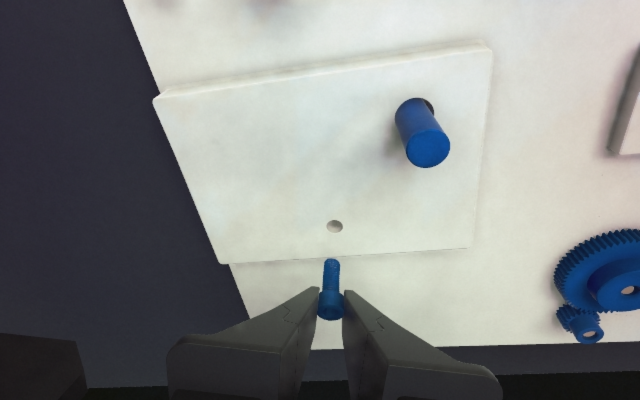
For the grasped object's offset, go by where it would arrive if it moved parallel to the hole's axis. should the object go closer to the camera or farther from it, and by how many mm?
closer to the camera, 2 mm

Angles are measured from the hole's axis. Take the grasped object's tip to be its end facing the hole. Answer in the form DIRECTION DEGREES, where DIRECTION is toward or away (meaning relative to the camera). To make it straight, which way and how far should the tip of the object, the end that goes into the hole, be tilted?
away 6

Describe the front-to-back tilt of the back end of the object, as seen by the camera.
Leaning away from the camera

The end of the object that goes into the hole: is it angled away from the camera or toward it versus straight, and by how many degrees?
Toward the camera, 6°
